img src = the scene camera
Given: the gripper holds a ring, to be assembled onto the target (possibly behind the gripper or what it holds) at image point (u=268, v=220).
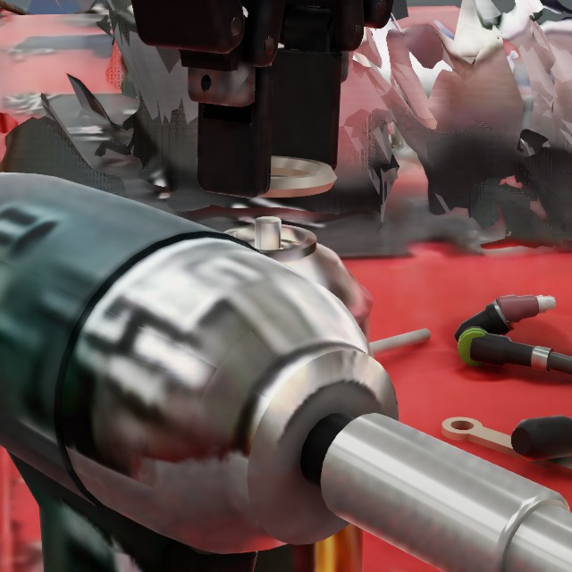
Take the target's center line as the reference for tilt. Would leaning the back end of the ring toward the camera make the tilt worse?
No
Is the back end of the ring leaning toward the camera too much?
No
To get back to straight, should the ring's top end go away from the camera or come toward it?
Toward
